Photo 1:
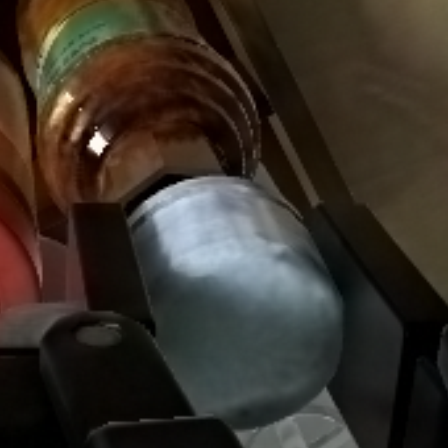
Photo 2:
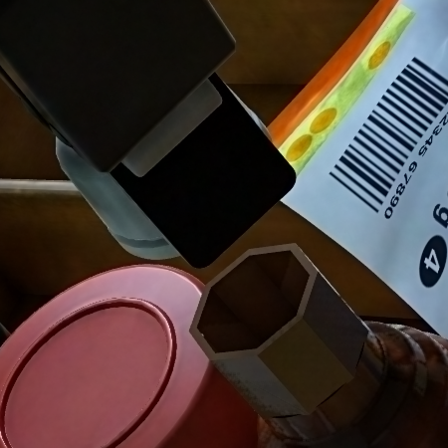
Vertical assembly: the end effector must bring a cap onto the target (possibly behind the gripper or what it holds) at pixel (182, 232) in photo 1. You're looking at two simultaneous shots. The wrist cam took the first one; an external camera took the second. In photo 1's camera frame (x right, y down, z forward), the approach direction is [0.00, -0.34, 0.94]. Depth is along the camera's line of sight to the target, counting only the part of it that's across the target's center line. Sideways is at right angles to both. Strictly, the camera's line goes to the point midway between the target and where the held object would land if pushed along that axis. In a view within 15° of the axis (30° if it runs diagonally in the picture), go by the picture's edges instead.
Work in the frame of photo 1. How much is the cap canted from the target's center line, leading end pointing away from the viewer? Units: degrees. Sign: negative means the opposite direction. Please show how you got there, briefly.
If it were straight, the cap would be seen about 28° from end-on
It's seen about 27° from end-on
Its rear end leans 28 - 27 = 1° toward the viewer, so its leading end points away from the viewer
So: 1
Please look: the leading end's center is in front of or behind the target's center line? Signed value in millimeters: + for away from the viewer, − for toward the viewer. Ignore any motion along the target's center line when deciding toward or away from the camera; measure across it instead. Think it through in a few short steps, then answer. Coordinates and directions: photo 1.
Photo 1: leading end at (210, 272), target at (182, 232)
Photo 2: leading end at (193, 186), target at (253, 301)
Let g be the gap along the axis, d the offset away from photo 1's camera, and s the offset to the right in photo 1
s ≈ 1.7 mm
In photo 1 it looks 6.7 mm out along the axis: 0.43 g + 0.9 d - 0.01 s = 6.7
In photo 2 it looks 19.8 mm out along the axis: 0.78 g - 0.27 d - 0.56 s = 19.8
Solving: g = 25.0 mm, d = -4.5 mm
So: -4.5
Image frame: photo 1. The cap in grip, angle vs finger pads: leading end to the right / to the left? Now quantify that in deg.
0°
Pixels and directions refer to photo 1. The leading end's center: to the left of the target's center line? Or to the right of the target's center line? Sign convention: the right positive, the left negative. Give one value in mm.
1.7
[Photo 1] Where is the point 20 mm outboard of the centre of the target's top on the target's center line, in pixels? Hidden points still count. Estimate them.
(203, 288)
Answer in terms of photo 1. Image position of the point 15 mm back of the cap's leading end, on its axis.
(231, 322)
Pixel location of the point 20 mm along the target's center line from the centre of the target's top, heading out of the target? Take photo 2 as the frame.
(188, 227)
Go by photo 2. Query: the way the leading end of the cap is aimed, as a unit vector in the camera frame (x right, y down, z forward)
[0.52, 0.62, 0.59]
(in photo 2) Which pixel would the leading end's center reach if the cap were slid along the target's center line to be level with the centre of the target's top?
(274, 280)
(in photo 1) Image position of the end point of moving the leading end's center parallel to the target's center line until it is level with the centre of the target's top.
(183, 204)
